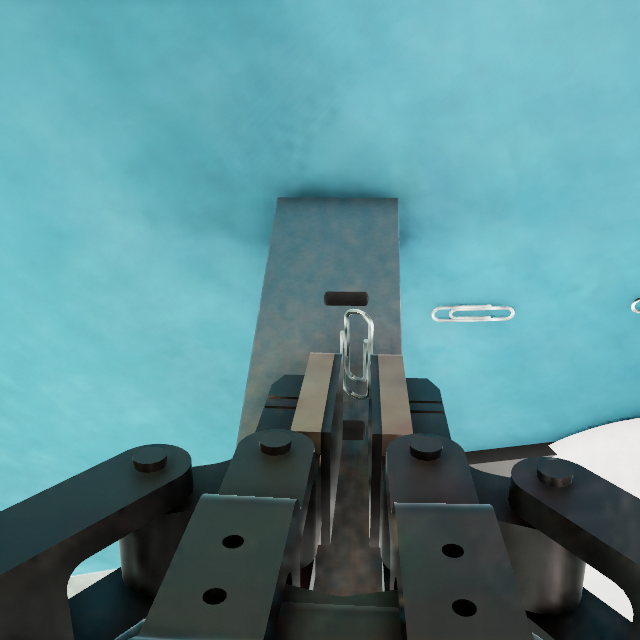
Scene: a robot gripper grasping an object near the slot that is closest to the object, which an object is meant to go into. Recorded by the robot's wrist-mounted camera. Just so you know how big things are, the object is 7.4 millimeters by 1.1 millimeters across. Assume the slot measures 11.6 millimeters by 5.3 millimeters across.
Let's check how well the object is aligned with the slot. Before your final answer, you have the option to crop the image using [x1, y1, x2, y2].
[260, 270, 460, 470]
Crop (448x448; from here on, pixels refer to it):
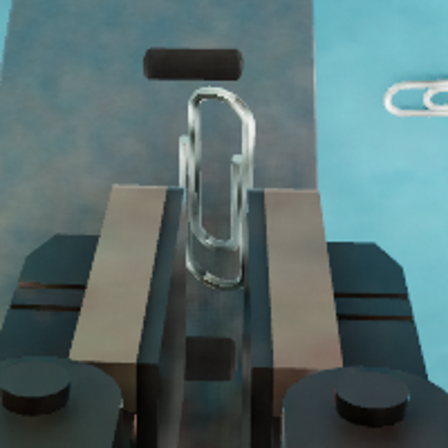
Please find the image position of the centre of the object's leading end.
(215, 286)
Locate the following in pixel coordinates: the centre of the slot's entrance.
(178, 358)
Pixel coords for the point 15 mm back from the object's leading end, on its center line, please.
(215, 187)
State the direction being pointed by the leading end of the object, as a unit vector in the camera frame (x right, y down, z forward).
[0.03, 0.70, 0.72]
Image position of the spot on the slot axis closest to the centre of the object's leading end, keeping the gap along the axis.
(177, 344)
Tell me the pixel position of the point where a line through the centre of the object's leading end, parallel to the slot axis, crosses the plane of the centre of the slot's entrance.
(215, 299)
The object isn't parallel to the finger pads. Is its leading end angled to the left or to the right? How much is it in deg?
0°
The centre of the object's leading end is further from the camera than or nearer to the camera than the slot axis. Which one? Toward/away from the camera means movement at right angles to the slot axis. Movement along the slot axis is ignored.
further
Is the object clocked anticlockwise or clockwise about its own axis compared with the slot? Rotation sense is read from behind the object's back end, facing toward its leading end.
clockwise
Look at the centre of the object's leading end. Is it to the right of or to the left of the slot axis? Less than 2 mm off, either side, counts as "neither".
right
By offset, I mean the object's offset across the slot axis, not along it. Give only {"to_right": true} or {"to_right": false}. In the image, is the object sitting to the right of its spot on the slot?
{"to_right": true}
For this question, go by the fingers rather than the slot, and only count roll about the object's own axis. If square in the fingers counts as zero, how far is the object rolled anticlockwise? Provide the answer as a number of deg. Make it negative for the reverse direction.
-24
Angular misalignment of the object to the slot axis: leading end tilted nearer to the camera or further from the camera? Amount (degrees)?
0°
